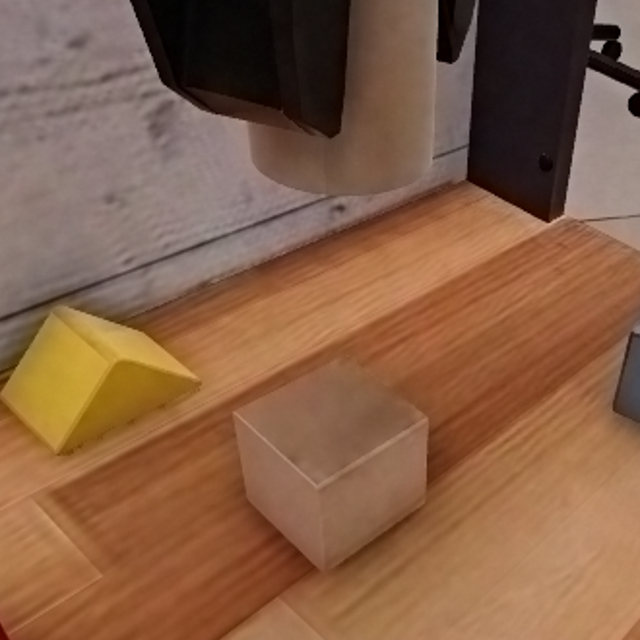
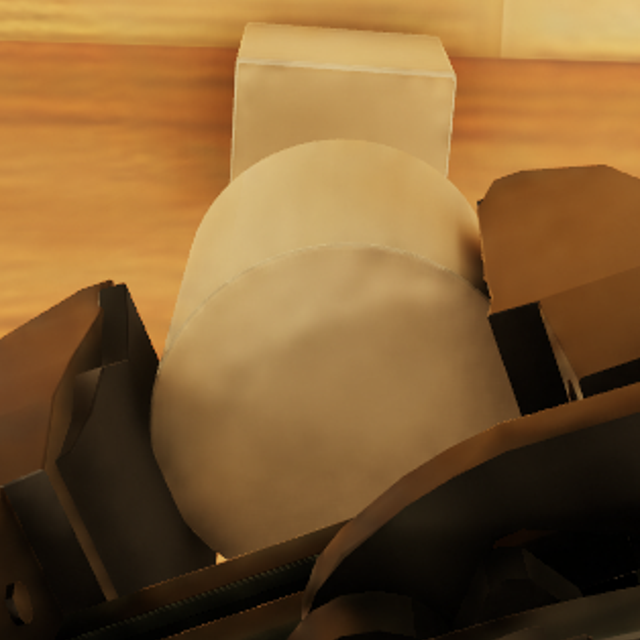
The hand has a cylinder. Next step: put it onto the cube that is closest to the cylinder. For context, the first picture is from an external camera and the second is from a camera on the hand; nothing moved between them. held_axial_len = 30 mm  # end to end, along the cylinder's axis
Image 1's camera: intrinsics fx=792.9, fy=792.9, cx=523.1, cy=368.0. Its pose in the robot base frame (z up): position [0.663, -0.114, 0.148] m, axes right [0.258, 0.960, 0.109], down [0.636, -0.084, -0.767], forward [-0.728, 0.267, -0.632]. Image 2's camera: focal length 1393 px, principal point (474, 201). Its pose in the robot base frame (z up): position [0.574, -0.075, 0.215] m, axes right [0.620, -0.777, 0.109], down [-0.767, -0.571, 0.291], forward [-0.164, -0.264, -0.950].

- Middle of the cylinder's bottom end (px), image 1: (343, 155)
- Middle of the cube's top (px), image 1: (331, 412)
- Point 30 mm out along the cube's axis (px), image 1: (324, 297)
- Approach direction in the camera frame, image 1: [-0.11, 0.77, 0.63]
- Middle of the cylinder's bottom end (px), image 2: (341, 285)
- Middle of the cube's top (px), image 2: (340, 171)
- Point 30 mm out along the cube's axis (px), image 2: (344, 240)
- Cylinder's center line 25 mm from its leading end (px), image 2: (345, 398)
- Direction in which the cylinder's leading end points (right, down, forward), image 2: [-0.10, -0.30, 0.95]
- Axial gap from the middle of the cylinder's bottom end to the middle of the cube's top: 60.7 mm
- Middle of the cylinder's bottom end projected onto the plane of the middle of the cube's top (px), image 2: (333, 130)
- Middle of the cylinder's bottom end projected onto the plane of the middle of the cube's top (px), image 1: (353, 423)
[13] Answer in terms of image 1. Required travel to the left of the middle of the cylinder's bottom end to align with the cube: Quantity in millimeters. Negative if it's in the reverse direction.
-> 4.4
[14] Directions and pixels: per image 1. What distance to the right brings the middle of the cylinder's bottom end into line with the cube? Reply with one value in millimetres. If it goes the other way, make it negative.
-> -4.4
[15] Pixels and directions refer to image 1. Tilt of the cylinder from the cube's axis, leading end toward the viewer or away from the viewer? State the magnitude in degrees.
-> Toward, 1 degree
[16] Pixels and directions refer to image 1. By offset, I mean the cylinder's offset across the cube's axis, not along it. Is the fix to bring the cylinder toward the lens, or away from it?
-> Away from the lens, 3.8 mm.
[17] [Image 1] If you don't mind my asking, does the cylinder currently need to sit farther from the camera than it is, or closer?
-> farther
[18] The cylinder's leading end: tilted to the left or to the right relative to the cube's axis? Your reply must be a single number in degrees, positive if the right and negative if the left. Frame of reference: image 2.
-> 0
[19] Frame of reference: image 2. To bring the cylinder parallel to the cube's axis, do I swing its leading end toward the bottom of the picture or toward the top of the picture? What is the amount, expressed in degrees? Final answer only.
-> 0 degrees
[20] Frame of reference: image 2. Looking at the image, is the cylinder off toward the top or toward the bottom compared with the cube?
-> It's off toward the top of the image.
